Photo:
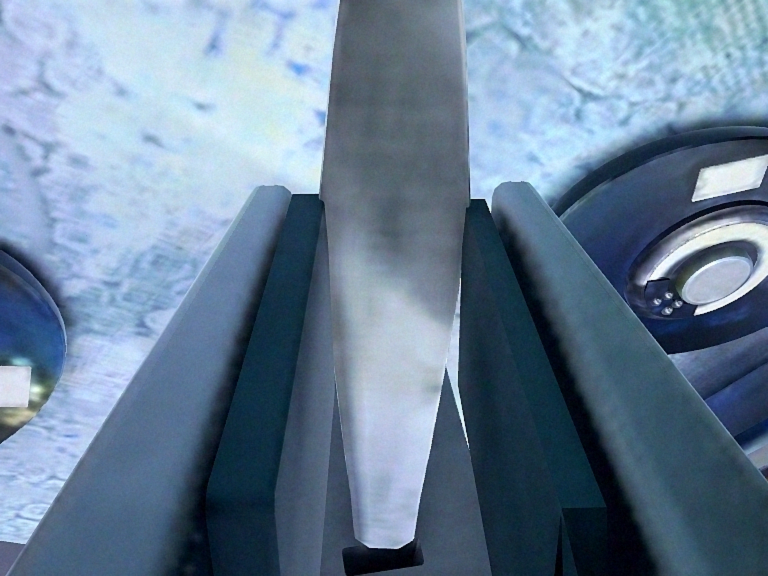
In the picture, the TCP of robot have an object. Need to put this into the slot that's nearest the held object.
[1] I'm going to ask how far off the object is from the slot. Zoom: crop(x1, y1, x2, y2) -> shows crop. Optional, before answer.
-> crop(250, 316, 510, 576)
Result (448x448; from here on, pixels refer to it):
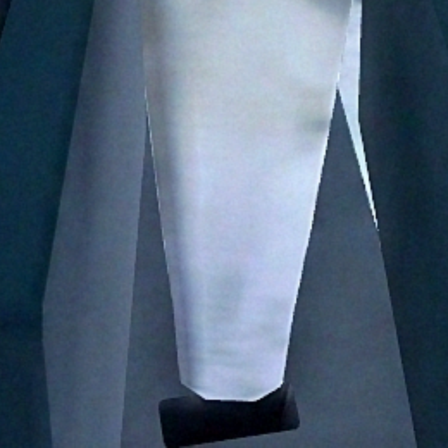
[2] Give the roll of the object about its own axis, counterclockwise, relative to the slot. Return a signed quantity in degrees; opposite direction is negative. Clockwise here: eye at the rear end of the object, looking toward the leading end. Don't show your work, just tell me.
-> -12
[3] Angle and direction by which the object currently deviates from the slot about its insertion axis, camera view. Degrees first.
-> 12° clockwise
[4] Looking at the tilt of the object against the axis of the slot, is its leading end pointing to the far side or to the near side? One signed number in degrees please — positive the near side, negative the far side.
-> 0
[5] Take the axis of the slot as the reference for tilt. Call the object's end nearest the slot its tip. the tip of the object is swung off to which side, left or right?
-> right
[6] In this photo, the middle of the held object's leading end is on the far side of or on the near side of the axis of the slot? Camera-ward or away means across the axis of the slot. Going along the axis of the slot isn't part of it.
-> near side
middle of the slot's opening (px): (229, 414)
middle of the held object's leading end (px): (231, 388)
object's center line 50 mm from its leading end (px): (240, 72)
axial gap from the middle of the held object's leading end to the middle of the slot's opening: 10.4 mm
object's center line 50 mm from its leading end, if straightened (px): (281, 83)
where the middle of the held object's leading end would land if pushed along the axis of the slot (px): (224, 430)
